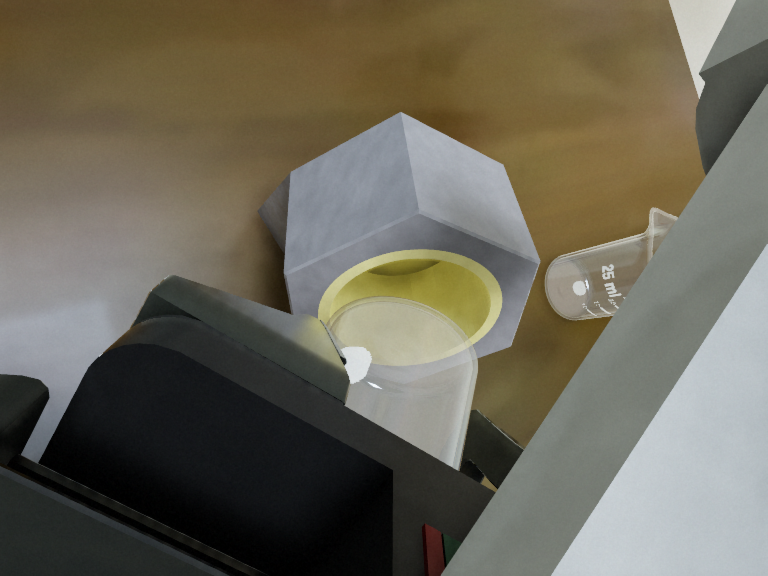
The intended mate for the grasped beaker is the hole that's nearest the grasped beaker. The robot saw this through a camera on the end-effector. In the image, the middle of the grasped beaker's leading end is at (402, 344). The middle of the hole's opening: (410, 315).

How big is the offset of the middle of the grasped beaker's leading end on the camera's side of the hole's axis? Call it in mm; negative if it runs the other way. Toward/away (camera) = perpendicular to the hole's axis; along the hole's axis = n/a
-2.6
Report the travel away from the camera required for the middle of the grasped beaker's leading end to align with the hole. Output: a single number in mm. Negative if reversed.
-2.6
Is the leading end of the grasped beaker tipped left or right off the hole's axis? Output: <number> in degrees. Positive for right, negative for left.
20
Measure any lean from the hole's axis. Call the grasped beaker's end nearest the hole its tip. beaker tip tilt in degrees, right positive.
20
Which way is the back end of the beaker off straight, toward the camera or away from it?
Toward the camera, by 6°.
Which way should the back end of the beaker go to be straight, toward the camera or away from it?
Away from the camera, by 6°.
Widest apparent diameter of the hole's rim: 162 px
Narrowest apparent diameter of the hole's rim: 99 px
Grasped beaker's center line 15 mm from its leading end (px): (387, 390)
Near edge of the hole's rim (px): (403, 259)
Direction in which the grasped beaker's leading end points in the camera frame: [0.27, -0.68, 0.68]
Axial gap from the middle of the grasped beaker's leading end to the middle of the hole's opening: 7.5 mm
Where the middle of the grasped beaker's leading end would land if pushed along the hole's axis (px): (400, 322)
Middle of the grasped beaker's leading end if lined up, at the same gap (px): (413, 337)
